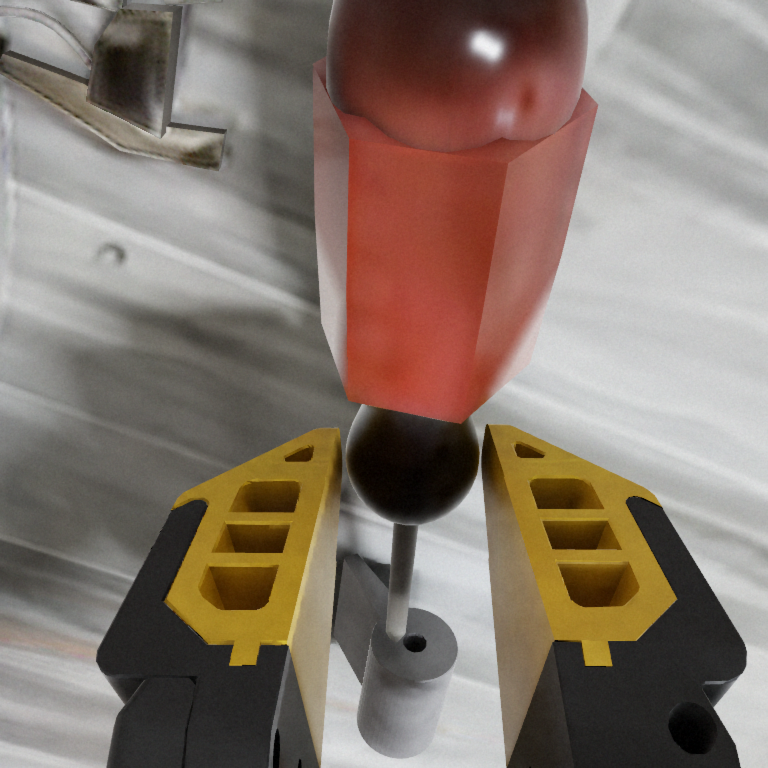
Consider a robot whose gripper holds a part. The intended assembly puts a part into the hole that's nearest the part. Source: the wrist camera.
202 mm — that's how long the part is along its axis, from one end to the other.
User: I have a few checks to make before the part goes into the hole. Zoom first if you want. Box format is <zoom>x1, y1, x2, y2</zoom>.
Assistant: <zoom>340, 550, 450, 660</zoom>
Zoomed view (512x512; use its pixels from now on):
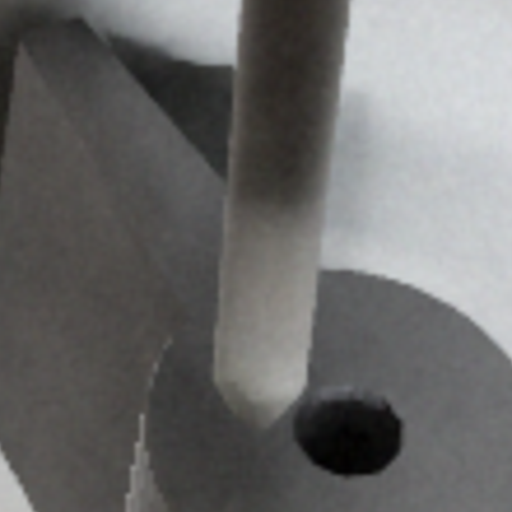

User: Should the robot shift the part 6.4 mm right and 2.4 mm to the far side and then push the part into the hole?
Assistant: Not yet. Swing the part's rear end 16° to the far side, pivoting on its leading end. Then make that move, and slide it straight in.

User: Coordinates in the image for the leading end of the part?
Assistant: (255, 408)

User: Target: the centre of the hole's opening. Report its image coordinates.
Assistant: (348, 430)

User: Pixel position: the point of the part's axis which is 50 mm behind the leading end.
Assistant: (297, 49)

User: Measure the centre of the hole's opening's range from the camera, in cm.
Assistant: 25.8 cm

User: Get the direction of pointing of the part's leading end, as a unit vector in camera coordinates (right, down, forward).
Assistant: [-0.04, 0.66, 0.75]

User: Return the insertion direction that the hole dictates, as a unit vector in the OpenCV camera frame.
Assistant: [-0.13, 0.82, 0.56]

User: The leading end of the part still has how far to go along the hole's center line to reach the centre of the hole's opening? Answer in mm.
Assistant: 2.9 mm

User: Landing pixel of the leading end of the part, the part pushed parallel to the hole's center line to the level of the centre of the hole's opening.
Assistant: (250, 435)

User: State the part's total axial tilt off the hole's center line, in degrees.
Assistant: 16°
